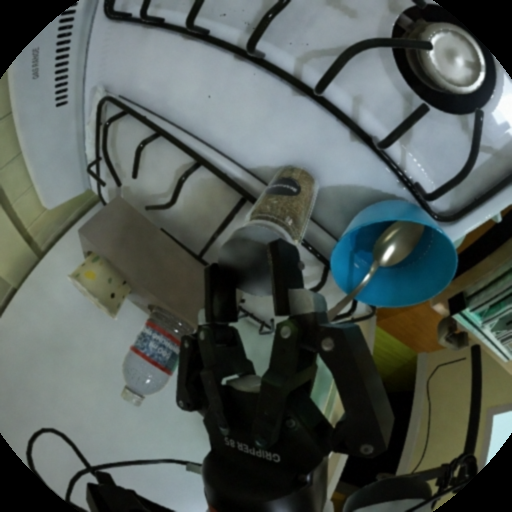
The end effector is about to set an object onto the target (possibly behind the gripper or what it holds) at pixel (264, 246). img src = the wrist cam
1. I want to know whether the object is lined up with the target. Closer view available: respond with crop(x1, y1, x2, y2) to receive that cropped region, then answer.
crop(200, 200, 310, 310)
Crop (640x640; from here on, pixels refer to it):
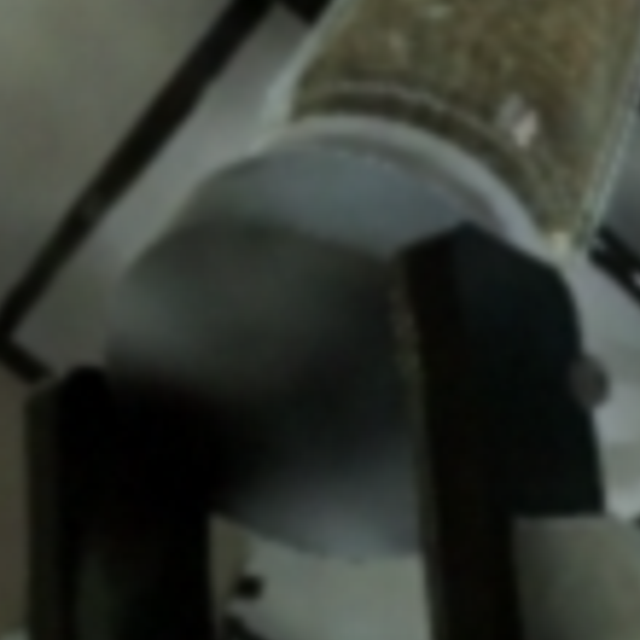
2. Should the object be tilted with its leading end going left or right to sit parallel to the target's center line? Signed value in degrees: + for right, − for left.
0
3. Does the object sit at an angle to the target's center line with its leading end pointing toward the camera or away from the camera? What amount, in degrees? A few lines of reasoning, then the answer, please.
Leading end at (342, 328)
10 mm back along its center line: (311, 387)
If it were straight, that would be at (306, 396)
The difference has a component of 9.3 px toward the camera
At about 5.46 px/mm, that's 9.3 / 5.46 = 1.7 mm
Its back end leans asin(1.7 / 10) = 10° that way, so its leading end points away from the camera
Answer: Away, 10°
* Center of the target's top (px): (375, 273)
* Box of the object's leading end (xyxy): [154, 148, 546, 479]
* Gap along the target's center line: 9.1 mm
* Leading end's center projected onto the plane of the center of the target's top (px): (372, 271)
